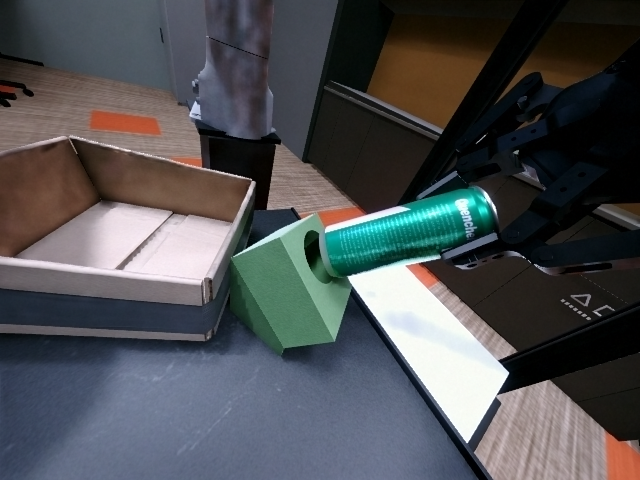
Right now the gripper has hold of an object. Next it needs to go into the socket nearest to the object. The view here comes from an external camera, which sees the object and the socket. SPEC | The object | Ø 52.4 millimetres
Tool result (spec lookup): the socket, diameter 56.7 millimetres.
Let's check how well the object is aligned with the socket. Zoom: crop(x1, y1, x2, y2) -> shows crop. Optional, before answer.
crop(210, 110, 500, 400)
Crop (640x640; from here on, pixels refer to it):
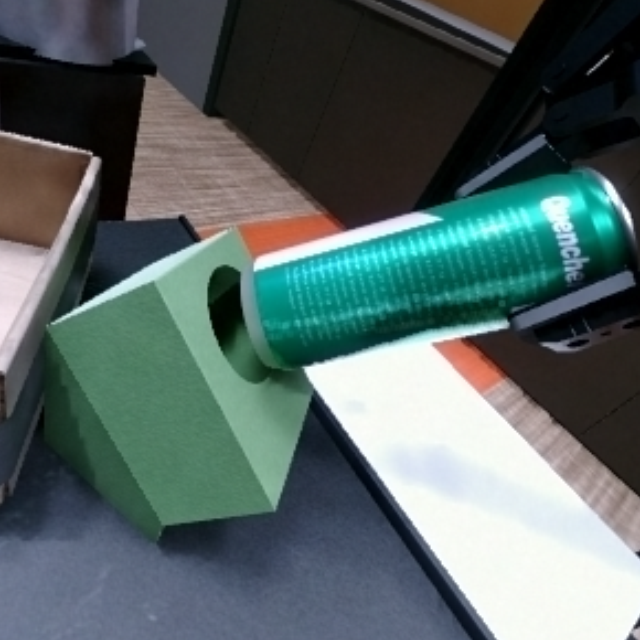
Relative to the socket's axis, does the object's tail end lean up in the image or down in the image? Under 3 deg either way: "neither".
Down
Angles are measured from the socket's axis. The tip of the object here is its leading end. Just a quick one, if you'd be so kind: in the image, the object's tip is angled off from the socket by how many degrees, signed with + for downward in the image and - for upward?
-5°
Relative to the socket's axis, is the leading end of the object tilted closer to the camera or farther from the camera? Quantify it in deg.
Closer, 8 deg
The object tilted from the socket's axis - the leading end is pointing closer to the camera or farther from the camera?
Closer
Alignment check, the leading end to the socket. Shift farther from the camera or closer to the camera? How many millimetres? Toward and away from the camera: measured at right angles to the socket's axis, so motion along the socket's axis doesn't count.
Hard to tell from this view: somewhere between 2 mm closer and 8 mm farther. I'd look again from closer, or from another side.
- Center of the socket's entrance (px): (243, 322)
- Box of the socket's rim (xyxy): [207, 265, 273, 383]
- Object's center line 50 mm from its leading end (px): (370, 289)
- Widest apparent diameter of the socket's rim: 124 px
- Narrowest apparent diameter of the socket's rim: 56 px
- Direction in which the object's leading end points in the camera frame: [-0.92, 0.24, 0.29]
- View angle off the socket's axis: 64 deg
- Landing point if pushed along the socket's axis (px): (243, 321)
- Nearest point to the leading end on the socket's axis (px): (259, 317)
